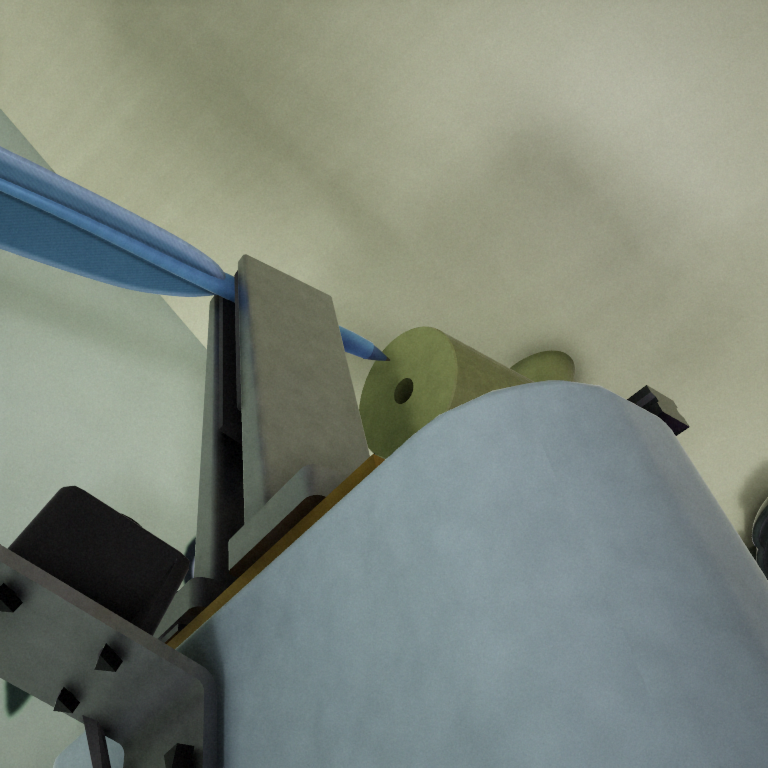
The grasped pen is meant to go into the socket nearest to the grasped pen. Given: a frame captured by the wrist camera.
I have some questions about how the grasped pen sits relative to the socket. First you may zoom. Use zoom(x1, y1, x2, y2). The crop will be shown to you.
zoom(320, 310, 430, 420)
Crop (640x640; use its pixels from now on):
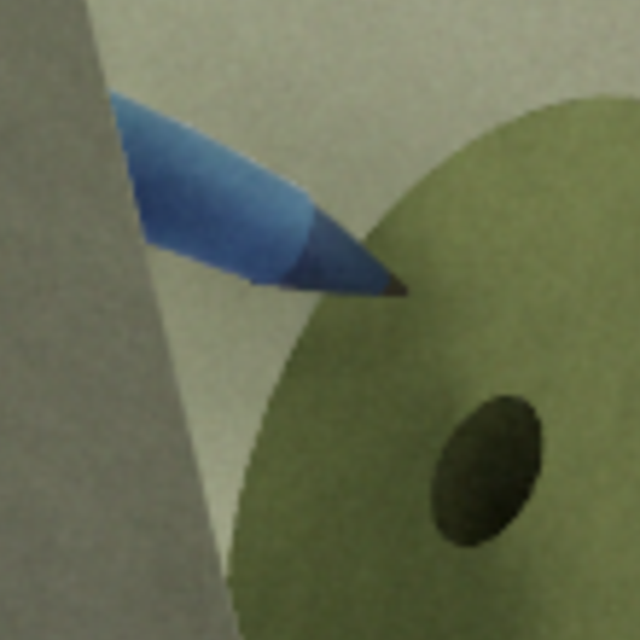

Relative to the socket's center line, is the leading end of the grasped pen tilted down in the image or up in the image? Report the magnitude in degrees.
1° up

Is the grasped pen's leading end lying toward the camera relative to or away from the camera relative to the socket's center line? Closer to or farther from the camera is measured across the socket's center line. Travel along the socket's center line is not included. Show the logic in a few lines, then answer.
Leading end at x=406, y=293, socket at x=486, y=470
Gap along the axis ≈ 6.8 mm
Pushed straight in, it lands at x=494, y=334
Its miss has a component of 50.0 px away from the camera
Scale that way ≈ 10.79 px/mm
Offset = 50.0 / 10.79 = 4.6 mm
Answer: Away

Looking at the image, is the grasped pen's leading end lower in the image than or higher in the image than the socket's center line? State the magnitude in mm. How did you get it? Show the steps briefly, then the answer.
Leading end at x=406, y=293, socket at x=486, y=470
Gap along the axis ≈ 6.8 mm
Pushed straight in, it lands at x=494, y=334
Its miss has a component of 126.8 px up in the image
Scale that way ≈ 17.62 px/mm
Offset = 126.8 / 17.62 = 7.2 mm
Answer: 7.2 mm higher

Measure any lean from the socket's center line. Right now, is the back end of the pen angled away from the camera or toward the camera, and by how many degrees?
Away from the camera, 5 degrees

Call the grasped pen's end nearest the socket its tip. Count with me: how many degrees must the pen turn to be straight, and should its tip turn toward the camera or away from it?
5 degrees, away from the camera.

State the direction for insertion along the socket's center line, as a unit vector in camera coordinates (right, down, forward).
[0.74, 0.33, 0.59]

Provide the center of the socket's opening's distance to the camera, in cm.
21.6 cm

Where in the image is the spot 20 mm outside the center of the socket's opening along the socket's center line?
x=216, y=350

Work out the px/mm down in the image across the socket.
17.8

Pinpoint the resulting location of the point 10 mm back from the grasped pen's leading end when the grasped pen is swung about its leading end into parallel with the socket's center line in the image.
x=273, y=229

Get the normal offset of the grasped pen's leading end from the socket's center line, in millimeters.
8.6
